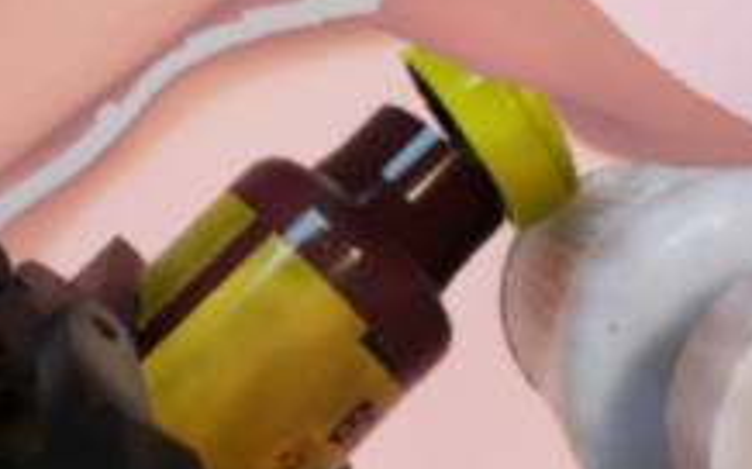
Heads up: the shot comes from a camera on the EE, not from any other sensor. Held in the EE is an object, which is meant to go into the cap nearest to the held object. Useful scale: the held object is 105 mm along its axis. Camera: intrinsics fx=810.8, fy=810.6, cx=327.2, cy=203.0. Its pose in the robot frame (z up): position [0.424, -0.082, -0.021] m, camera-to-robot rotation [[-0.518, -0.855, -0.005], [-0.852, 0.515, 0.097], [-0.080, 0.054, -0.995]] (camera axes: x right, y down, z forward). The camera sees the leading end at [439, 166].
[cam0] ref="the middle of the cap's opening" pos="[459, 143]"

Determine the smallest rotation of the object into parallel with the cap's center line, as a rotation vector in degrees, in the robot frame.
[-13, 0, -11]

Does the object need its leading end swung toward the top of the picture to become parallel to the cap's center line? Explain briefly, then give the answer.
Leading end at [439, 166]
50 mm back along its center line: [244, 362]
If it were straight, that would be at [217, 312]
The difference has a component of 54.7 px toward the bottom of the picture
At about 5.47 px/mm, that's 54.7 / 5.47 = 10.0 mm
Its rear end leans asin(10.0 / 50) = 12° that way, so its leading end points toward the top of the picture
Answer: No

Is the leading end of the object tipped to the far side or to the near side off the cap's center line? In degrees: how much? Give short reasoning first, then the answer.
If it were straight, the object would be seen about 88° from end-on
It's seen about 75° from end-on
Its rear end leans 88 - 75 = 13° to the near side, so its leading end points to the far side
Answer: Far side, 13 deg

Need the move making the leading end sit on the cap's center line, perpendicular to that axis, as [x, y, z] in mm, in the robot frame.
[1.7, 0.1, 0.1]

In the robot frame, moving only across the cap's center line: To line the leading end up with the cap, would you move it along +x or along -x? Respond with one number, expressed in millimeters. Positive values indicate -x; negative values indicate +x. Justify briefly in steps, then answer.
Move toward the bottom of the picture ≈ -1.7 mm, along [-1.00, -0.04, 0.03]
Move to the far side ≈ -0.2 mm, along [-0.03, 0.00, -1.00]
x: -1.7 × -1.0 + -0.2 × -0.03 = 1.7 mm
Answer: -1.7
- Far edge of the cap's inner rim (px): [453, 147]
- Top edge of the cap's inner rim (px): [405, 62]
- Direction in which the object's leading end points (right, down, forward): [0.71, -0.70, 0.13]
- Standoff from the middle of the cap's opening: 5.3 mm
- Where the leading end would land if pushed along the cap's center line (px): [464, 150]
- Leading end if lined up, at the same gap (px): [434, 159]
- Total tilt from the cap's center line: 17 deg
